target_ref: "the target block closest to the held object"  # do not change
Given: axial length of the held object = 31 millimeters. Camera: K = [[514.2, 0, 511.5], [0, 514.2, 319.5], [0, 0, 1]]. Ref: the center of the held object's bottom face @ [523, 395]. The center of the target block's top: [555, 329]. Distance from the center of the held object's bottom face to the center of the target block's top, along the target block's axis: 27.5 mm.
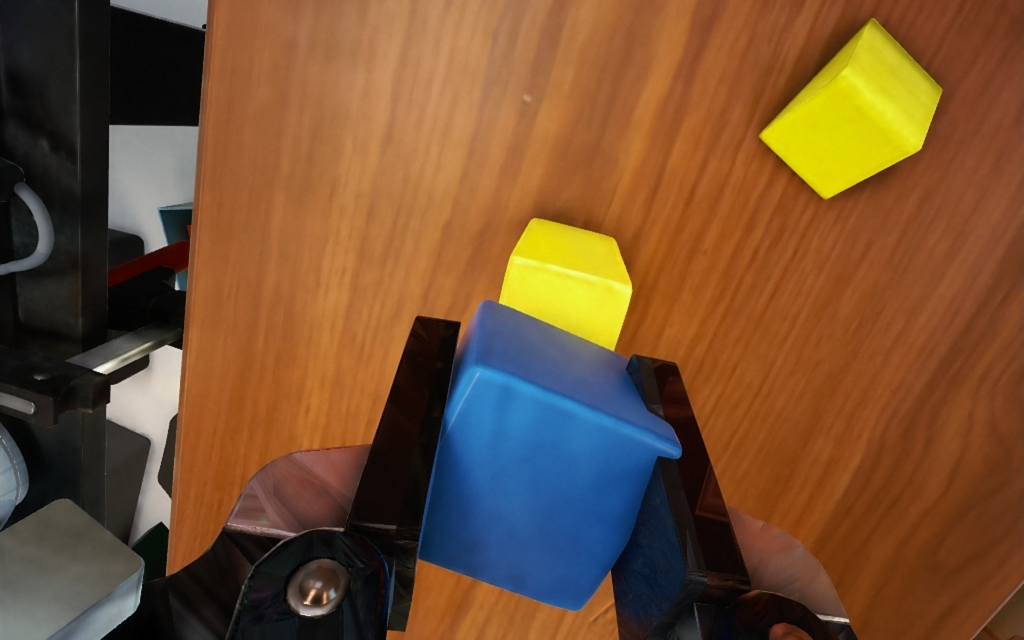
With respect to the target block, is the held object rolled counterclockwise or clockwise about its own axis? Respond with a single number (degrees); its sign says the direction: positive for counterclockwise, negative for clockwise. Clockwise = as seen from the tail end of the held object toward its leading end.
-11.8
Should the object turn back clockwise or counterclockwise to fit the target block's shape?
counterclockwise
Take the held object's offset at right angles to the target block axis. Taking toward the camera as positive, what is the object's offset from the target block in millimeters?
-4 mm
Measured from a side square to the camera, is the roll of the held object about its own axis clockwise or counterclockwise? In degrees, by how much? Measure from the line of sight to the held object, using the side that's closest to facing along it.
28.7° clockwise
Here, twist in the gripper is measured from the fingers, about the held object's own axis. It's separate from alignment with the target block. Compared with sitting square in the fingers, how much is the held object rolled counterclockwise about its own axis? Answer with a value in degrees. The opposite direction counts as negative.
-13.1
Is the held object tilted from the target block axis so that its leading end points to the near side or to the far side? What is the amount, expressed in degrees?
2.5° to the far side
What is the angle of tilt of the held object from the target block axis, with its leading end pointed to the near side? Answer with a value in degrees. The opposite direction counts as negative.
-2.5
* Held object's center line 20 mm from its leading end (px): [527, 456]
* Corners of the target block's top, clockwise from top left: [509, 254], [636, 286], [599, 399], [482, 368]
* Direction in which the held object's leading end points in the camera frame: [-0.01, -0.31, 0.95]
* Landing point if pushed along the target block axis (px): [534, 340]
